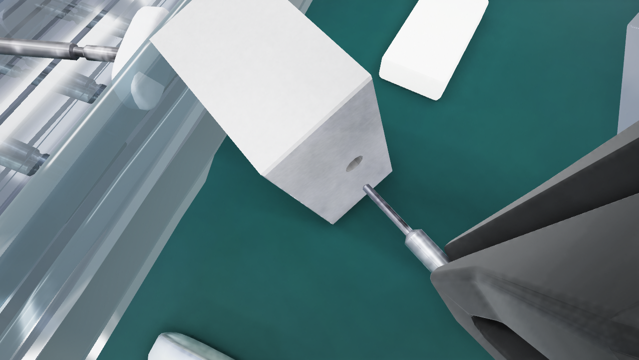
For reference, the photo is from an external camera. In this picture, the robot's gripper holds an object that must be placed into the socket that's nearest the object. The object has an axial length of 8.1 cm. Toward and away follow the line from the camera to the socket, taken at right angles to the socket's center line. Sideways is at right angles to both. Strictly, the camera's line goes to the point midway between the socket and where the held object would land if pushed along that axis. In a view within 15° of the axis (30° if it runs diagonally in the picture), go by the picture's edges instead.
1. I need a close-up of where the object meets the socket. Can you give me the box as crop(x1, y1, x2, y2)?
crop(300, 140, 440, 280)
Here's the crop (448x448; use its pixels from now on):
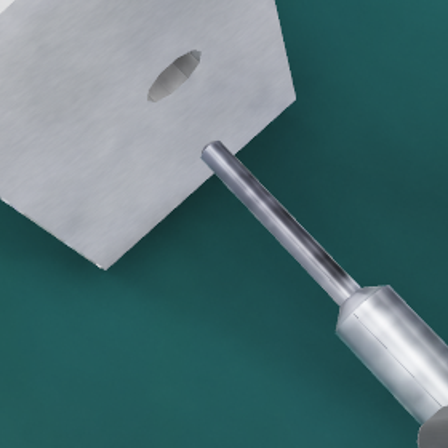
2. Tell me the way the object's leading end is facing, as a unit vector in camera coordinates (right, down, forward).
[-0.62, -0.69, 0.36]
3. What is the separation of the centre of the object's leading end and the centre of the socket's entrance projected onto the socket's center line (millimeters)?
6.5
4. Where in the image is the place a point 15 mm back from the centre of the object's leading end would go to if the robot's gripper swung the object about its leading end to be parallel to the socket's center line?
(326, 272)
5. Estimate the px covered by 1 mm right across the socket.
11.3
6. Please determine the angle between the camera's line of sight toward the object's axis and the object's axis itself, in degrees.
74
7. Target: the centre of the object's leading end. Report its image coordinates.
(207, 146)
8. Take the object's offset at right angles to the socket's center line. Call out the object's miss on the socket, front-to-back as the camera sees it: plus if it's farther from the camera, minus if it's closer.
+0.9 mm
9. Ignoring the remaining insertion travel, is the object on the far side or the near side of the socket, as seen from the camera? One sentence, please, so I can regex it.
It is on the far side.
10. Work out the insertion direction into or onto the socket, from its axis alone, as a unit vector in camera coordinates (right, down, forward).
[-0.63, -0.70, 0.35]
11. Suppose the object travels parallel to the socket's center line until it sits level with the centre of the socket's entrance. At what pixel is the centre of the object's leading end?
(159, 95)
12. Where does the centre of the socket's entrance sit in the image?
(174, 76)
